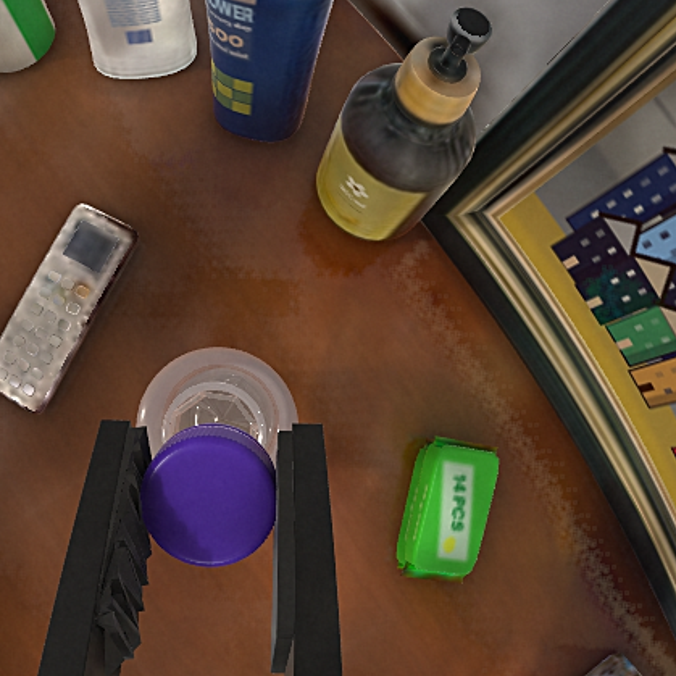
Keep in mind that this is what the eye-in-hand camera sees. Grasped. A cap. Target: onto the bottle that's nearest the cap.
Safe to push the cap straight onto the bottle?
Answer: Not yet. Tilt the cap's back end 3° right and 9° up in the image, pivoting on its leading end. Move the cap 1.0 mm left and 10.3 mm up in the image. Then push it straight on.
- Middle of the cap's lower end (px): (213, 483)
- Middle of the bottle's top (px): (211, 436)
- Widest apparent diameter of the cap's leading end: 126 px
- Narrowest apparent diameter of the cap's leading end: 119 px
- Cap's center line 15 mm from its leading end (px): (208, 503)
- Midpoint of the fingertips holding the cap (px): (212, 463)
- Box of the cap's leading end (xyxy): [151, 422, 276, 542]
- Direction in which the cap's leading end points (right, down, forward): [0.09, -0.10, 0.99]
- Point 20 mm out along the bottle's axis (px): (209, 441)
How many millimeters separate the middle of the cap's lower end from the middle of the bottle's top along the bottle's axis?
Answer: Hard to tell when looking along the axis: probably 7 to 24 mm. A look from the side would help.
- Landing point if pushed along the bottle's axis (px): (215, 475)
